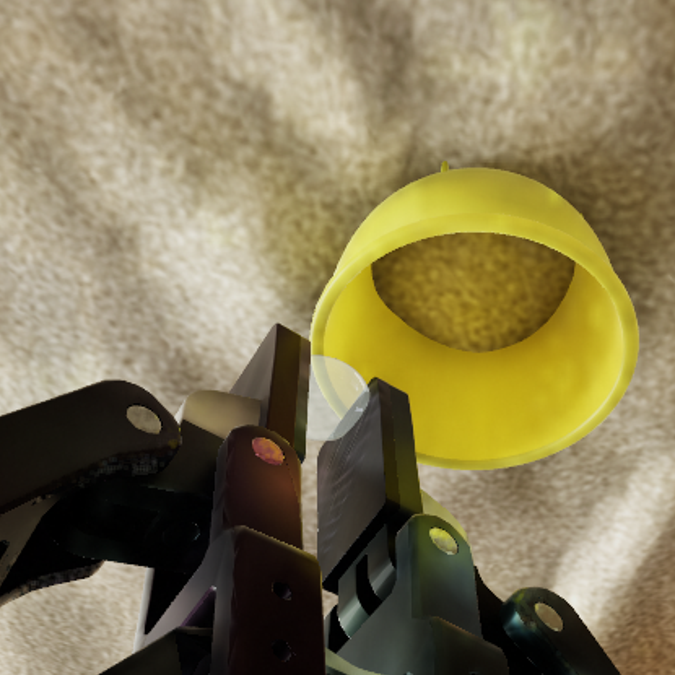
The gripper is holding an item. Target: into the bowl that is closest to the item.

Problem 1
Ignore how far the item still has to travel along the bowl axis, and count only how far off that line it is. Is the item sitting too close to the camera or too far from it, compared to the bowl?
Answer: Too far
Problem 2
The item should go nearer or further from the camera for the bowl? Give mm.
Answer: Nearer, 5.4 mm.
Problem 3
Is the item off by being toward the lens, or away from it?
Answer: Away from the lens, 5.4 mm.
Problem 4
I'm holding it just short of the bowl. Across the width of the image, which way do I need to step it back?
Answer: To the right.
